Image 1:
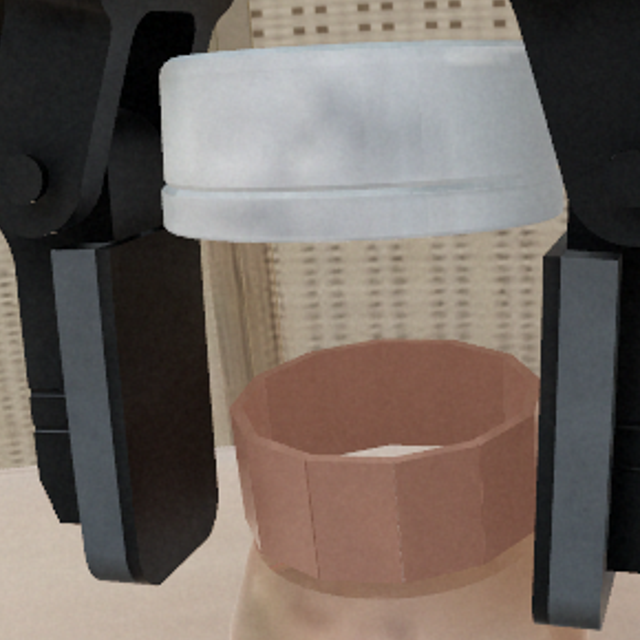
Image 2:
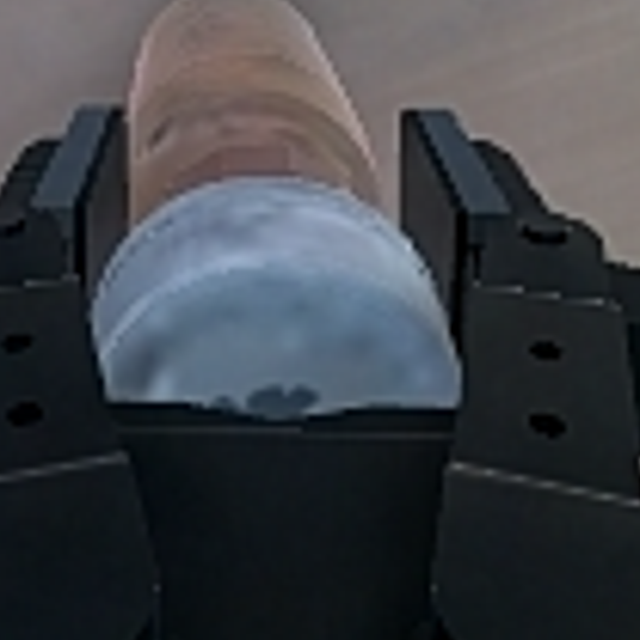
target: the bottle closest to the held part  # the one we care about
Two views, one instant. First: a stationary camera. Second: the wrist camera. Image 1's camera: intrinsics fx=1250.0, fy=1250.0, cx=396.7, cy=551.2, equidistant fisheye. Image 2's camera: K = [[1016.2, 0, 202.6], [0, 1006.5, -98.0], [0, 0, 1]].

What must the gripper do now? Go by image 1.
Tilt the held part's rear end 8° to the near side, pivoting on its leading end. Shift the held part 1 mm right and 3 mm to the far side. Then push it straight on.
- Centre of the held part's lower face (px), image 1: (364, 214)
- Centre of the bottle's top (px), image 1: (385, 392)
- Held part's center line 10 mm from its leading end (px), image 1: (360, 117)
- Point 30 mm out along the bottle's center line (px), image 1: (367, 127)
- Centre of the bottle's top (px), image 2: (261, 293)
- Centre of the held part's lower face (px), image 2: (265, 339)
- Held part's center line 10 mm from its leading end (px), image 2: (269, 394)
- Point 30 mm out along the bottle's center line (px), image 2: (267, 403)
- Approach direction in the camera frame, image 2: [0.03, -0.01, 1.00]
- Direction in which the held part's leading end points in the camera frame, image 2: [0.02, -0.16, 0.99]
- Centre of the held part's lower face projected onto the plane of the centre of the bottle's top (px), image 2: (261, 270)
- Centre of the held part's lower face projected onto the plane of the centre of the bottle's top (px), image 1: (378, 403)
